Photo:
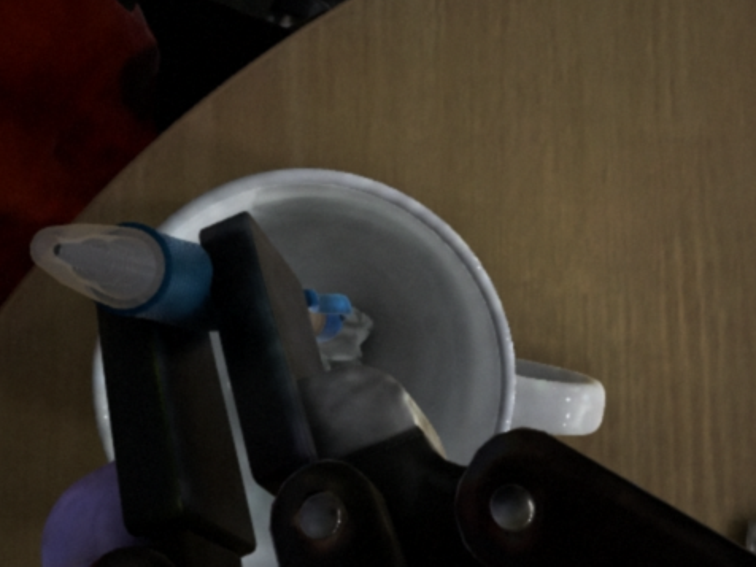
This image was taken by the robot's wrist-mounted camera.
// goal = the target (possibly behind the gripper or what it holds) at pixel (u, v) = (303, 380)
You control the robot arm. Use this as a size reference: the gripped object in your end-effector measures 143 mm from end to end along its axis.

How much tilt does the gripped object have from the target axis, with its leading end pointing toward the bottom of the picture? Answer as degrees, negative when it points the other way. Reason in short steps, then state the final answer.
Leading end at x=335, y=325
50 mm back along its center line: x=288, y=313
If it were straight, that would be at x=323, y=342
The difference has a component of 28.9 px toward the top of the picture
At about 5.08 px/mm, that's 28.9 / 5.08 = 5.7 mm
Its back end leans asin(5.7 / 50) = 7° that way, so its leading end points toward the bottom of the picture
Answer: 7
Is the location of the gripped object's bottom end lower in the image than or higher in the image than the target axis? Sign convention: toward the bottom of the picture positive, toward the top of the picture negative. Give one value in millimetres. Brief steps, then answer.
Leading end at x=335, y=325, target at x=303, y=380
Gap along the axis ≈ 23.0 mm
Pushed straight in, it lands at x=338, y=319
Its miss has a component of 60.2 px toward the top of the picture
Scale that way ≈ 3.55 px/mm
Offset = 60.2 / 3.55 = 17.0 mm
Answer: -17.0
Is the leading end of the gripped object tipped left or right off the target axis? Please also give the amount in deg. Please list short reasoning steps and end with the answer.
Leading end at x=335, y=325
50 mm back along its center line: x=288, y=313
If it were straight, that would be at x=323, y=342
The difference has a component of 35.6 px left
At about 5.08 px/mm, that's 35.6 / 5.08 = 7.0 mm
Its back end leans asin(7.0 / 50) = 8° that way, so its leading end points right
Answer: Right, 8°
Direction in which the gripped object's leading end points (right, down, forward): [0.13, 0.12, 0.98]
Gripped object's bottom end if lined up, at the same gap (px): x=296, y=392
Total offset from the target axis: 19.6 mm
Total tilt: 10°
